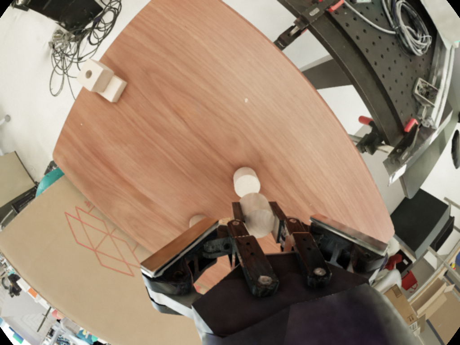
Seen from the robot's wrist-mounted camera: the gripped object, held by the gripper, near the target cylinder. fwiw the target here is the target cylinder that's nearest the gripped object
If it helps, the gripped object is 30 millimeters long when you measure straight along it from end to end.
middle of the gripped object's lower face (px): [252, 206]
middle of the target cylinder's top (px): [247, 187]
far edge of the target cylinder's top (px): [250, 198]
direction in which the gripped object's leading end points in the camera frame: [-0.05, -0.32, 0.94]
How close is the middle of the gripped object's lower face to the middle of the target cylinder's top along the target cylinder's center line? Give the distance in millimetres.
Can't tell exactly at this size: probably 26 to 48 mm. A closer look would settle it.
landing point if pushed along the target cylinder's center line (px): [248, 189]
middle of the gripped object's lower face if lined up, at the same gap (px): [252, 203]
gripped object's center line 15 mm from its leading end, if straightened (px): [255, 214]
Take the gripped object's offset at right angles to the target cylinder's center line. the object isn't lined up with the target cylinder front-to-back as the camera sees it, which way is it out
back, away from the camera
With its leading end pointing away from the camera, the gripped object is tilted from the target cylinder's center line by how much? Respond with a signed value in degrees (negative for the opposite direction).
0
